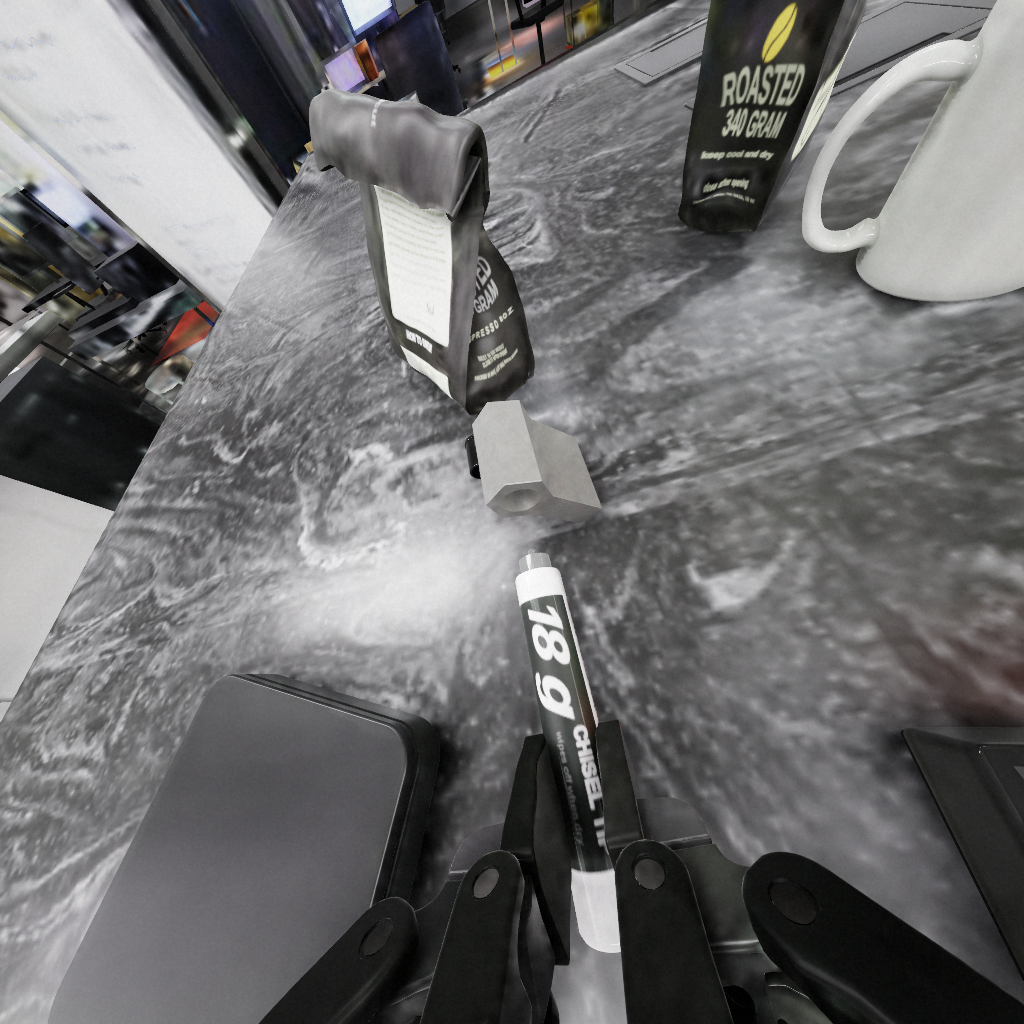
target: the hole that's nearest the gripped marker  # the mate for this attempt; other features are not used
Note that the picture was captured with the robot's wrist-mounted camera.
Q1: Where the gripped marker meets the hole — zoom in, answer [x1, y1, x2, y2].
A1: [440, 420, 750, 730]
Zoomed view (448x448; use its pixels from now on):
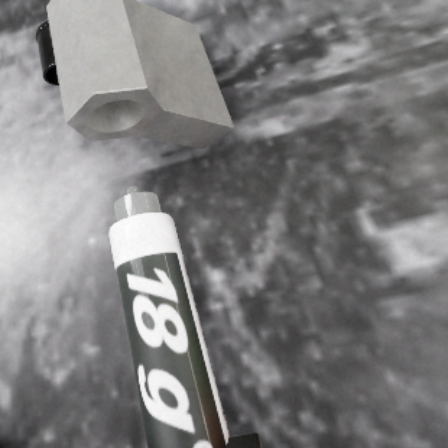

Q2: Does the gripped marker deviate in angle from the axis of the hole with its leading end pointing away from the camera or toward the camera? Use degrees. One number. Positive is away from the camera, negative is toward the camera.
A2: 0

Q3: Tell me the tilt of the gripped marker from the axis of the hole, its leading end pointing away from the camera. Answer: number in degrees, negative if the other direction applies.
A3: 0

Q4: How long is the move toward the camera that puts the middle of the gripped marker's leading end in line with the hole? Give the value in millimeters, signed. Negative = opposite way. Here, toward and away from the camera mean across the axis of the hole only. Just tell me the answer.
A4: -4.9

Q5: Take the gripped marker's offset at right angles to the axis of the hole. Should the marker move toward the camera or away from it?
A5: away

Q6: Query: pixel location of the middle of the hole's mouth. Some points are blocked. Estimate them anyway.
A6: [116, 117]

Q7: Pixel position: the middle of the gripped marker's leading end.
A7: [132, 186]

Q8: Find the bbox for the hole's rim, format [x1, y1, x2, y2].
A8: [87, 100, 144, 132]

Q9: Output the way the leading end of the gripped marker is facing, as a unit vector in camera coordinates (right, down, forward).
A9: [-0.17, -0.85, 0.49]

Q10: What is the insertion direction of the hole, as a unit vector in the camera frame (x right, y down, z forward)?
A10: [-0.18, -0.85, 0.50]

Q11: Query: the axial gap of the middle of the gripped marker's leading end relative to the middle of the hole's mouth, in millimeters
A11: 26.5

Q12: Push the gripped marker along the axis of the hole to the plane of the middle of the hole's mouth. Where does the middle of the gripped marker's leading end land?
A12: [114, 108]
